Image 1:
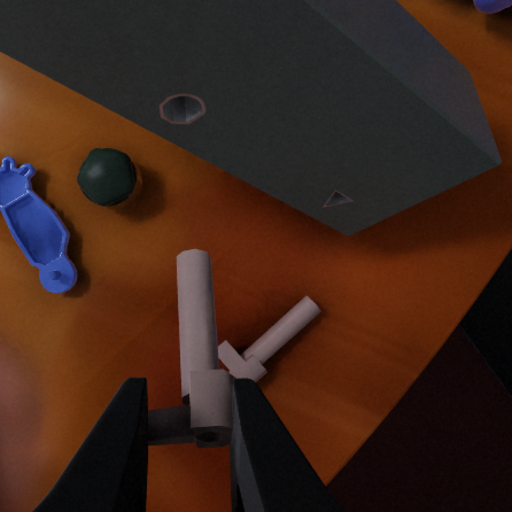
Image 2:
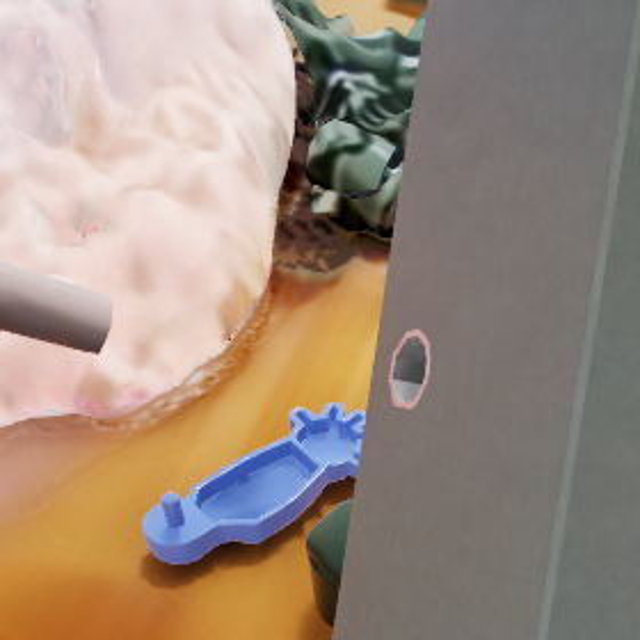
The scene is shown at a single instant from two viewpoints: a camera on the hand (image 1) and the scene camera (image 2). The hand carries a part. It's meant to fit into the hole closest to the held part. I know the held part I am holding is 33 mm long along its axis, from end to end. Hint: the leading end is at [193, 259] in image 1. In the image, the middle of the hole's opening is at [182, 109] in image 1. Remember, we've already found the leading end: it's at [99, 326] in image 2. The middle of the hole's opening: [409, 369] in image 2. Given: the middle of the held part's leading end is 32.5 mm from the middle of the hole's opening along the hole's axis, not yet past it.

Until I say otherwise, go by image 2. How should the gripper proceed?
Swing the part's tail end 5.4° down in the image and 3.2° farther from the camera, pivoting on its leading end. Move the part 2.1 mm up in the image and 1.7 mm closer to the camera. Then slide it straight in.
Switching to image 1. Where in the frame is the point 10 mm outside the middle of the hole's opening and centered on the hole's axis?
[185, 149]
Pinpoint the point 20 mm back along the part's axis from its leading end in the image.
[198, 361]
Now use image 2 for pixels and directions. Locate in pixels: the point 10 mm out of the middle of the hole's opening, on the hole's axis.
[326, 352]
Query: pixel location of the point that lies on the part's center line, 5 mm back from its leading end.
[44, 310]
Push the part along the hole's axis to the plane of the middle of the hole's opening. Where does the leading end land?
[399, 386]
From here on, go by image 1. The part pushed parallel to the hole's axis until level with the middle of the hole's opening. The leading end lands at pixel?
[183, 118]
